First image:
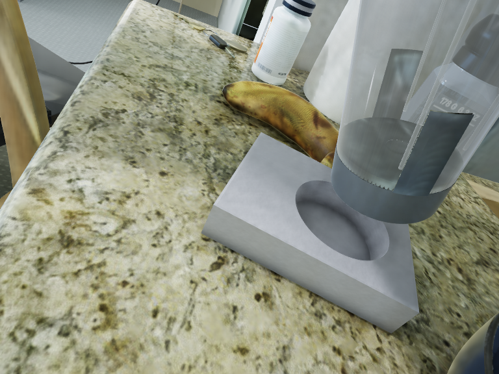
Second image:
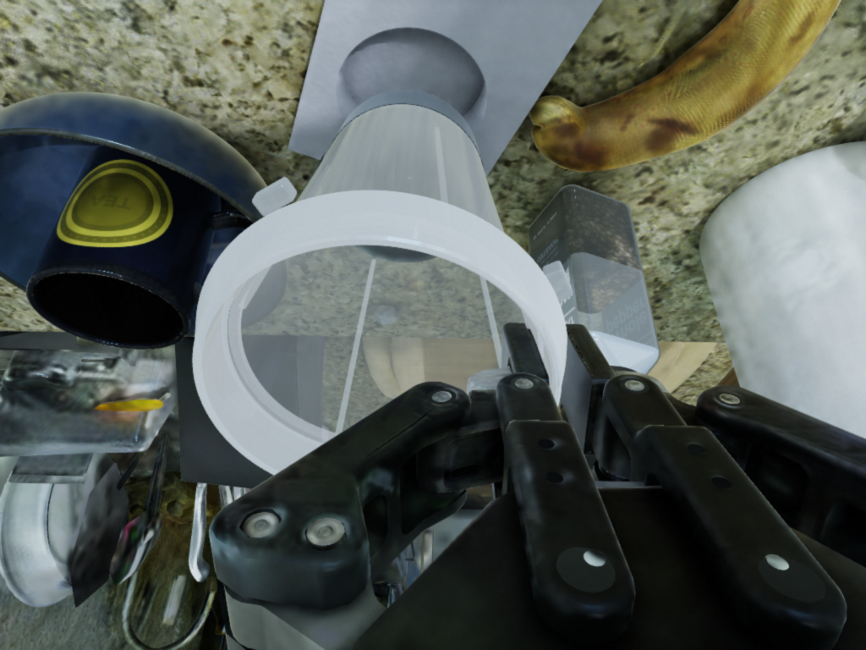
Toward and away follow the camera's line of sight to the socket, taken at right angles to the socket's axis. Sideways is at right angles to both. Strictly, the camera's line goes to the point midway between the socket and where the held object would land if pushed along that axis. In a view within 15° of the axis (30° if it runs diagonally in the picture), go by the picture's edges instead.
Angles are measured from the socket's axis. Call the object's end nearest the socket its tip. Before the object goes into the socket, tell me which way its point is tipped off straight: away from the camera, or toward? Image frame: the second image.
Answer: Away
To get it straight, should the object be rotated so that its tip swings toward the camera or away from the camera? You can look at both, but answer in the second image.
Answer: Toward the camera
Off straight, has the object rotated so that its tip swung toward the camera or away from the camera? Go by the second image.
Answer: Away from the camera
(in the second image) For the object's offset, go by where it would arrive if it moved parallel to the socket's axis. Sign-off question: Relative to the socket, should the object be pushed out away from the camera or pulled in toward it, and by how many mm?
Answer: In toward the camera, 10.2 mm
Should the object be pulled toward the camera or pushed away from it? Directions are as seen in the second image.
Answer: pulled
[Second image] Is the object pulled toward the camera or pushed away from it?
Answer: pushed
